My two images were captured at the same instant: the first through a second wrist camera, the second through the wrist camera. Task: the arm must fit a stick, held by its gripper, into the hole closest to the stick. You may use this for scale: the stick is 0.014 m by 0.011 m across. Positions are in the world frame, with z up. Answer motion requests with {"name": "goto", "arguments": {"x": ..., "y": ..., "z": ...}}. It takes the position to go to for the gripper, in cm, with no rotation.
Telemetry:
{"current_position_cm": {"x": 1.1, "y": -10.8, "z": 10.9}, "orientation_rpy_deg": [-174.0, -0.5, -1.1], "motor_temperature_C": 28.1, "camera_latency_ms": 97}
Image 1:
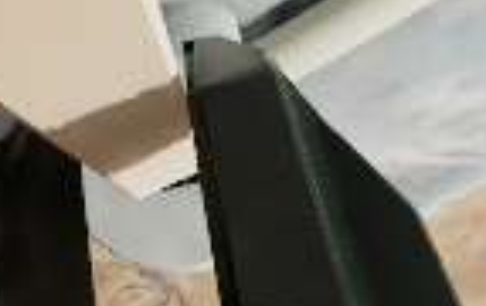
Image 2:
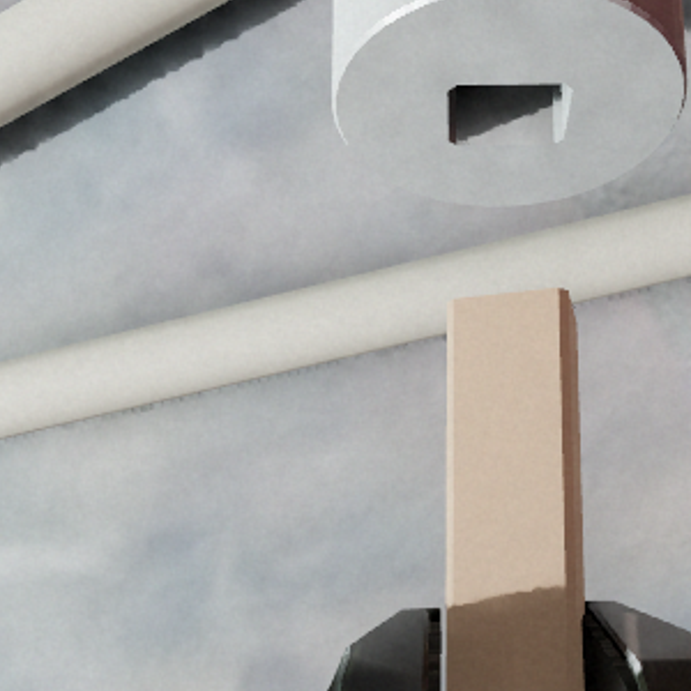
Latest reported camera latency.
97 ms
